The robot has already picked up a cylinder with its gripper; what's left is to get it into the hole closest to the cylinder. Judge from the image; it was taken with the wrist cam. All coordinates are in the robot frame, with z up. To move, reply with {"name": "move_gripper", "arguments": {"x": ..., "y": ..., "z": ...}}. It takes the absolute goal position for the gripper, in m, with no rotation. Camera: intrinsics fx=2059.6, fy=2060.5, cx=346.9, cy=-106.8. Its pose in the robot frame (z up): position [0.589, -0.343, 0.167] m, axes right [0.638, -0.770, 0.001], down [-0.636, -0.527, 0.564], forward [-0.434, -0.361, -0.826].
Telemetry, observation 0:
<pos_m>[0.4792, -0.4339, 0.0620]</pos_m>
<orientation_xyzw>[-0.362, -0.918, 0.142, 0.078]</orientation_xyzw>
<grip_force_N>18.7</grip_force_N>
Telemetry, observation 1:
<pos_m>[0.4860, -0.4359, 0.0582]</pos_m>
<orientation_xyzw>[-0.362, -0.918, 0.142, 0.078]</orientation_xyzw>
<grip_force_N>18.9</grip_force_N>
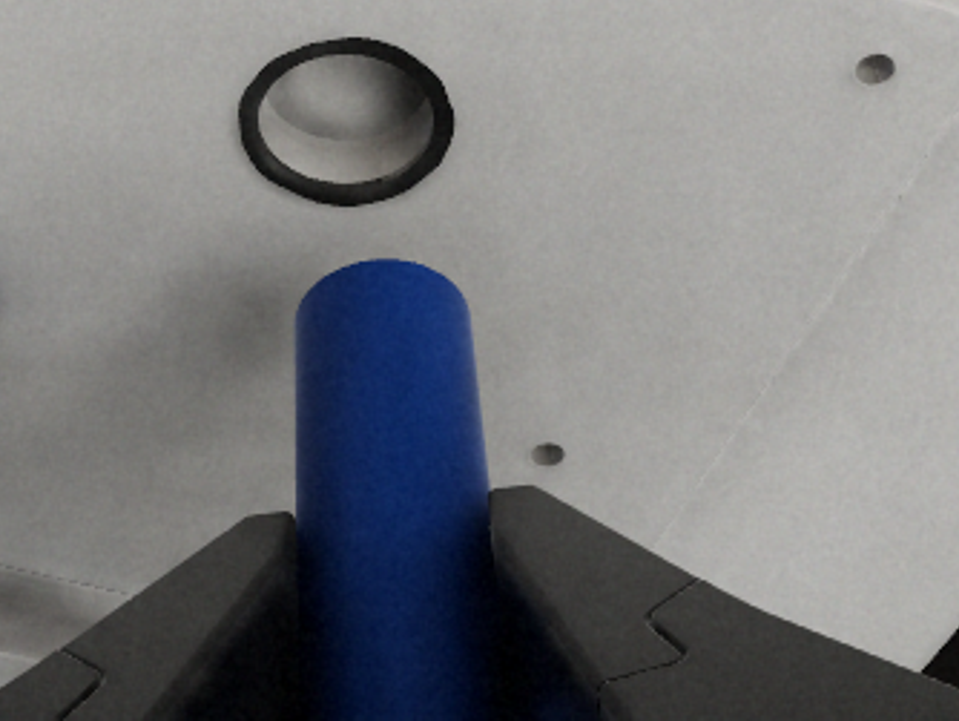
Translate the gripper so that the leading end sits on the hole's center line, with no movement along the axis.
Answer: {"name": "move_gripper", "arguments": {"x": 0.4890, "y": -0.4291, "z": 0.0582}}
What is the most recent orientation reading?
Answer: [-0.362, -0.918, 0.142, 0.078]
